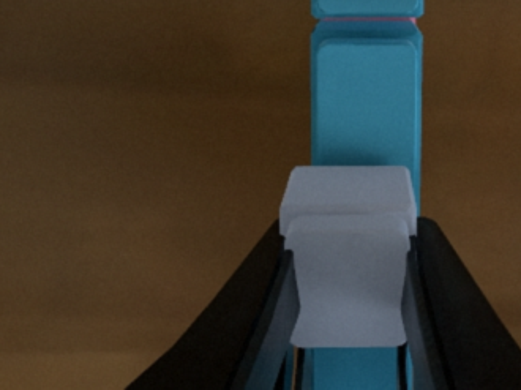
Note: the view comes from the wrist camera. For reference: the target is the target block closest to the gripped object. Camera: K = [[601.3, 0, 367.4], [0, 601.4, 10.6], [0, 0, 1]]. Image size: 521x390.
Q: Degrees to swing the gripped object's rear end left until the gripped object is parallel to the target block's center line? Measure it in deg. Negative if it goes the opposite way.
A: -1

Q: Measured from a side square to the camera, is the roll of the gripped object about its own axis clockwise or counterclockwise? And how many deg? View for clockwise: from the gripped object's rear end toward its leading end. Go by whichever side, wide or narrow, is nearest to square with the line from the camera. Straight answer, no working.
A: 3 degrees counterclockwise

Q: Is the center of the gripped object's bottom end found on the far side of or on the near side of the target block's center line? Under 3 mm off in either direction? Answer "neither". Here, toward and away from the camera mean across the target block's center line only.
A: far side

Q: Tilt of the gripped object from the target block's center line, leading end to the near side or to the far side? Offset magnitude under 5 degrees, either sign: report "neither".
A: neither

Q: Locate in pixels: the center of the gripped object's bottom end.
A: [350, 221]

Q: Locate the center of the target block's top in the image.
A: [366, 149]

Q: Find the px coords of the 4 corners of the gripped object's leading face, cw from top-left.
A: [291, 165], [409, 165], [408, 275], [294, 276]

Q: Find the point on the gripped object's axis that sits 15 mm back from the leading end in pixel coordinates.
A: [348, 268]

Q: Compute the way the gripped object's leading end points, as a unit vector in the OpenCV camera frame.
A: [0.00, -0.12, 0.99]

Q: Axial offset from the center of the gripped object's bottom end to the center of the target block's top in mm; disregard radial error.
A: 2 mm

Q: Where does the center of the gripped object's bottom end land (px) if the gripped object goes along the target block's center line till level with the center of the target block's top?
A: [351, 216]
